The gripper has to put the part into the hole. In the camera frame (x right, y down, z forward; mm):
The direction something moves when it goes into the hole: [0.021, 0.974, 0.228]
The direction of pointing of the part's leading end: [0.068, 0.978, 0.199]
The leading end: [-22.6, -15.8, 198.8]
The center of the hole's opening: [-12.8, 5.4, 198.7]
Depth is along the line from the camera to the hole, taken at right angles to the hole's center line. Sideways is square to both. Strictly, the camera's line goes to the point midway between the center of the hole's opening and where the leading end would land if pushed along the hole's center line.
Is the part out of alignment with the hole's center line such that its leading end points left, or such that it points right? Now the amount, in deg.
right, 3 degrees
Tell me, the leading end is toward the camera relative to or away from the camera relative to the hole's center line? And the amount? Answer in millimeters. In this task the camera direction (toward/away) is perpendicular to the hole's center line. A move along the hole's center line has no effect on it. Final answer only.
away, 5.9 mm
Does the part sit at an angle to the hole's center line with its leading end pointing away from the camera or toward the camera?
toward
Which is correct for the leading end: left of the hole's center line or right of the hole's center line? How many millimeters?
left, 8.8 mm
